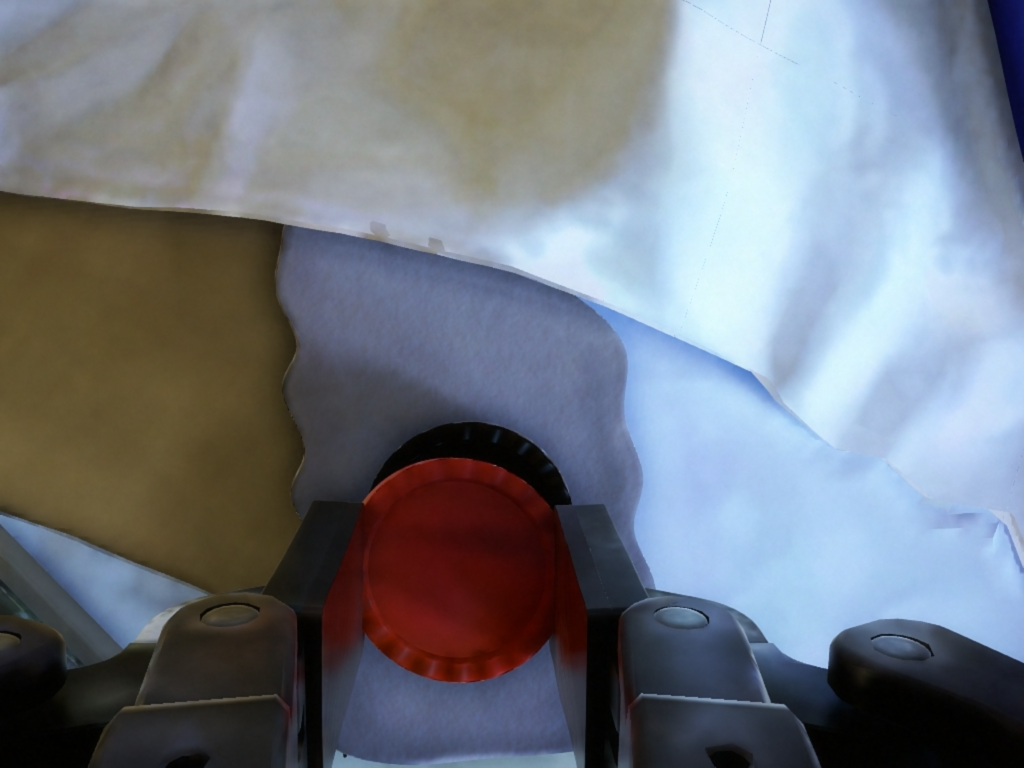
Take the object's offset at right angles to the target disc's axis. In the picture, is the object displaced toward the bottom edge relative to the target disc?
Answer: Yes
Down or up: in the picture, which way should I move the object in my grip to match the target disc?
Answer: up
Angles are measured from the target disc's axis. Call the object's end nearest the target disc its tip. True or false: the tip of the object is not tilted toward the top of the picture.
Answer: True
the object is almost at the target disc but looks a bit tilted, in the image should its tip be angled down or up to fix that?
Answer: its tip should be angled up.
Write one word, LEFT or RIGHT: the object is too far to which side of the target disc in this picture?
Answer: LEFT
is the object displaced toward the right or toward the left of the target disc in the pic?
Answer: toward the left
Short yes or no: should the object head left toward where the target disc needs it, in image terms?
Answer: No
